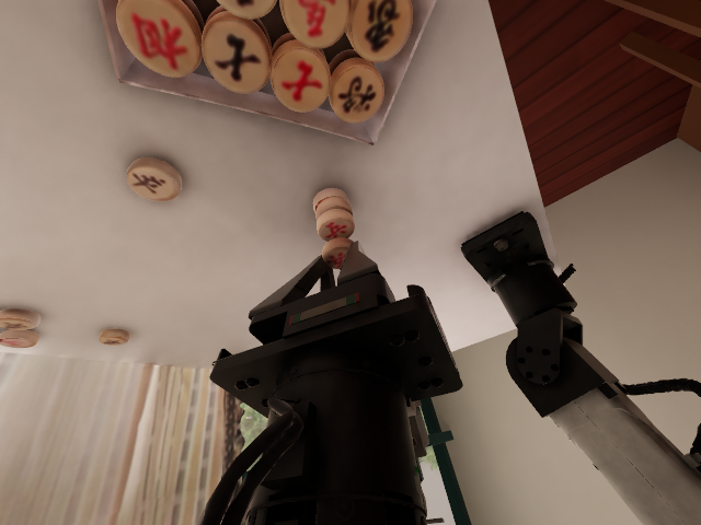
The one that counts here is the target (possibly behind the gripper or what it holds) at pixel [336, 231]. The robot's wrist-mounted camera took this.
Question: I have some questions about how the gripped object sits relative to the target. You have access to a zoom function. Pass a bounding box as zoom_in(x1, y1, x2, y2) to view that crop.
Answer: zoom_in(280, 190, 390, 300)
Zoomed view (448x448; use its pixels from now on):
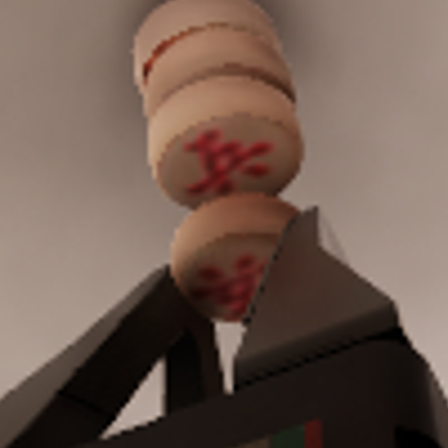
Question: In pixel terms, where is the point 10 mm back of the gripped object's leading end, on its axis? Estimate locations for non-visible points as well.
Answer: (248,281)
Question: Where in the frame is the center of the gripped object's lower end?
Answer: (243,240)
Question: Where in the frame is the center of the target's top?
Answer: (230,169)
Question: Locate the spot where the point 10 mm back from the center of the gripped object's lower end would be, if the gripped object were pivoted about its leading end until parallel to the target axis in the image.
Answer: (252,283)
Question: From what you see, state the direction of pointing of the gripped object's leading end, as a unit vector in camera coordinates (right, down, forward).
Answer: [-0.12, -0.77, 0.63]
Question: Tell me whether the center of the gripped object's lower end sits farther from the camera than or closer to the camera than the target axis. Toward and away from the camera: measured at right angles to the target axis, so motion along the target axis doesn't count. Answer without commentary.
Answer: farther
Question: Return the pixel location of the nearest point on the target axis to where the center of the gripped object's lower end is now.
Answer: (233,179)
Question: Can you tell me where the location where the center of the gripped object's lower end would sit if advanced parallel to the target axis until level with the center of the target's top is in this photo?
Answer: (241,230)
